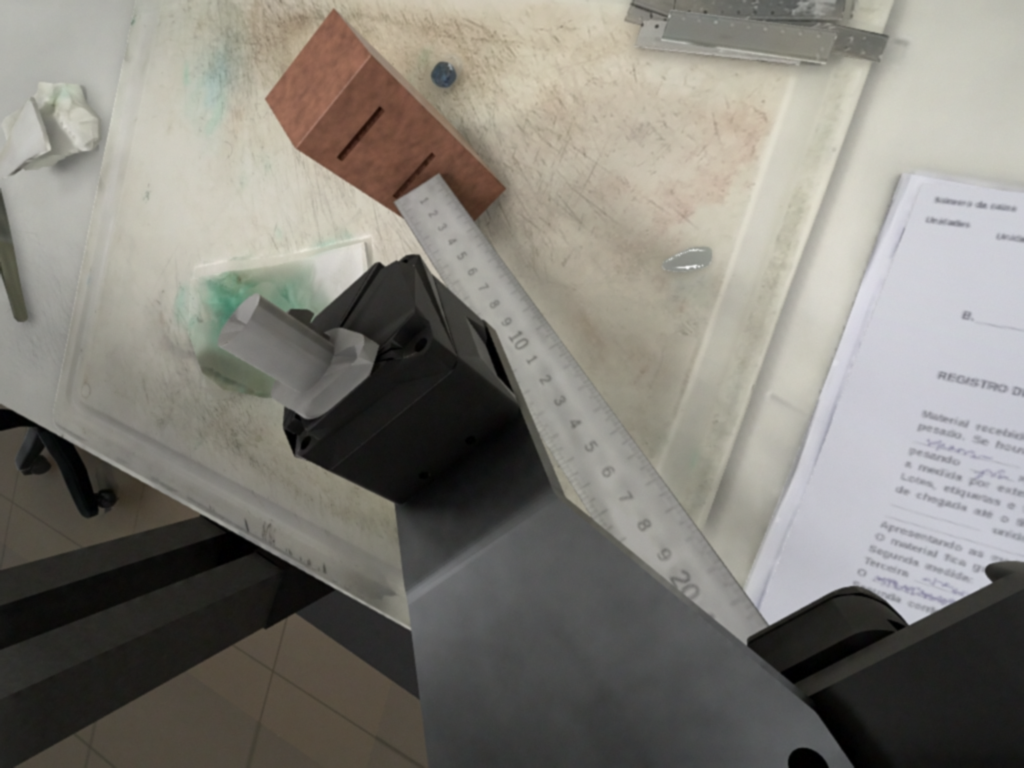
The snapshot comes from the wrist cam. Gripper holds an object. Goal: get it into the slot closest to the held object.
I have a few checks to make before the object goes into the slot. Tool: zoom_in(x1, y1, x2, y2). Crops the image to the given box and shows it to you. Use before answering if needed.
zoom_in(320, 140, 520, 340)
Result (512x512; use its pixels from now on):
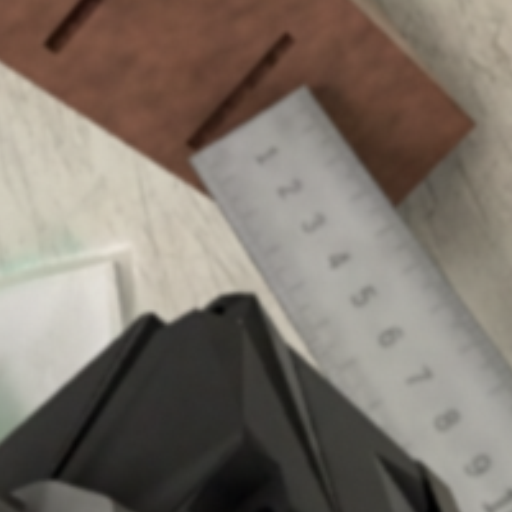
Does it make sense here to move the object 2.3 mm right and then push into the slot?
Not yet. Tilt the object's tail end 4.8° away from the camera, pivoting on its leading end. Twist it 18.4° counterclockwise, as seen from its tail end. Then make that move, and slide it straight in.
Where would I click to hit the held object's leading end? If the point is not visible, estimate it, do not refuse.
(247, 123)
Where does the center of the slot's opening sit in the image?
(240, 92)
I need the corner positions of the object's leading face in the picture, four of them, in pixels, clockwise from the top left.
(188, 158), (304, 85), (306, 89), (190, 162)
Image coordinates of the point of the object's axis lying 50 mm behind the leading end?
(365, 297)
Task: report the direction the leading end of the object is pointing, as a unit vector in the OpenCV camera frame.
[-0.47, -0.75, 0.47]
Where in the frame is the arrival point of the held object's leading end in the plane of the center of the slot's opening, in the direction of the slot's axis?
(230, 101)
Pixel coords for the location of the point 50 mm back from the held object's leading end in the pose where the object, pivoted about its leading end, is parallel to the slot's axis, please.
(380, 307)
